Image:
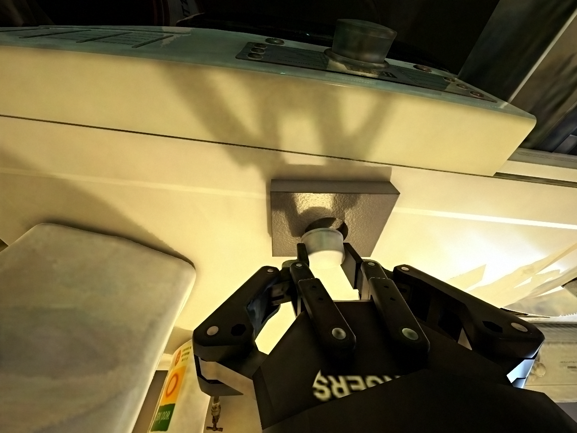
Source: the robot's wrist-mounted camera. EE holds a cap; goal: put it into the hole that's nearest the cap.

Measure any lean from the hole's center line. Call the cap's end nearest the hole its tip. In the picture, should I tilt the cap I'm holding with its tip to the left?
Yes
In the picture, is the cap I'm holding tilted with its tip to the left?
No
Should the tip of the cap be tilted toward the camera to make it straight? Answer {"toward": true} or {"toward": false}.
{"toward": false}
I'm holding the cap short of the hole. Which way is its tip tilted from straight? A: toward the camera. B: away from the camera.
A
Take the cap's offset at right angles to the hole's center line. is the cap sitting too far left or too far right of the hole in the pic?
too far left
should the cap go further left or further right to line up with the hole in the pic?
further right
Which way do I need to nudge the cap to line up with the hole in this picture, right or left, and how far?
Right, 5.1 mm
